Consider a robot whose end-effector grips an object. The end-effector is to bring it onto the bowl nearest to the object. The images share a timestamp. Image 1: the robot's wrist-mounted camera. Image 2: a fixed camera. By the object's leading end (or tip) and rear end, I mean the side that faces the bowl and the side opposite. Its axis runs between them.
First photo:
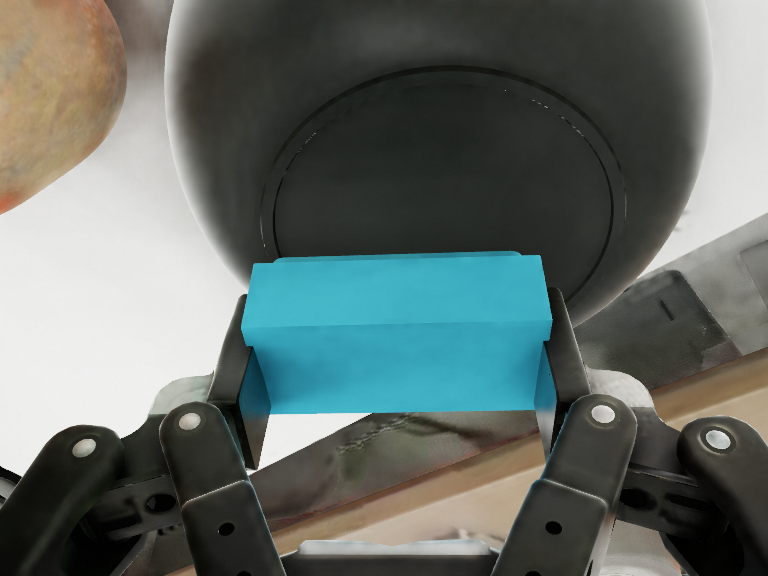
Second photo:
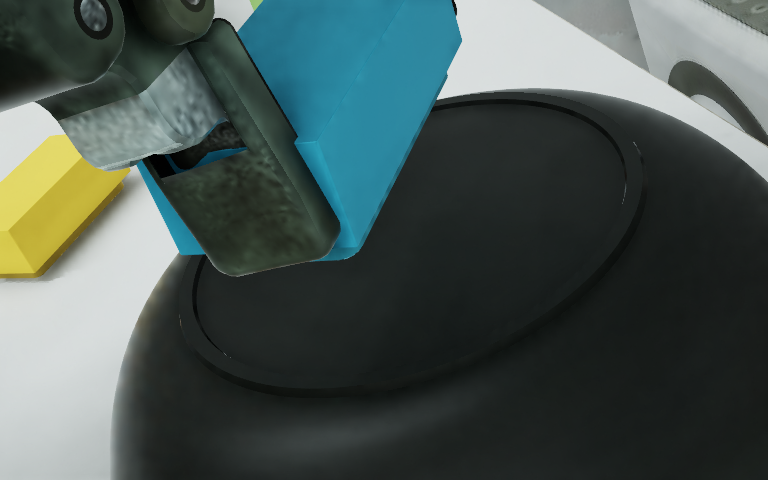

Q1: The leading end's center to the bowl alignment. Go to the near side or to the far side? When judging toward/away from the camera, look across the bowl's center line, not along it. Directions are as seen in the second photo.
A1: Far side
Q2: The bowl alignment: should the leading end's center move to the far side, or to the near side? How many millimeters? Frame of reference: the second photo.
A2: Far side, 9.4 mm
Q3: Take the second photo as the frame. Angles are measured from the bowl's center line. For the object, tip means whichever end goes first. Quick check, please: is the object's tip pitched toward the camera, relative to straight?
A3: No
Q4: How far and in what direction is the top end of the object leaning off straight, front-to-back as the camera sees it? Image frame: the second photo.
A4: 2° toward the camera
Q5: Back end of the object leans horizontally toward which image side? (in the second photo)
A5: Right
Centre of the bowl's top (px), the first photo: [441, 234]
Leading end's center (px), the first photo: [398, 292]
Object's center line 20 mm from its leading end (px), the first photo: [398, 357]
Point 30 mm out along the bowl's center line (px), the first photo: [446, 315]
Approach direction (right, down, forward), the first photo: [0.01, -0.69, 0.72]
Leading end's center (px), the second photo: [341, 161]
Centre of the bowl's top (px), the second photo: [402, 222]
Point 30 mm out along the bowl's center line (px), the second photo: [351, 92]
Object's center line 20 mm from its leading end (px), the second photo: [305, 63]
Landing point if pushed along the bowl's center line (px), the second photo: [381, 258]
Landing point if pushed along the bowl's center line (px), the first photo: [398, 233]
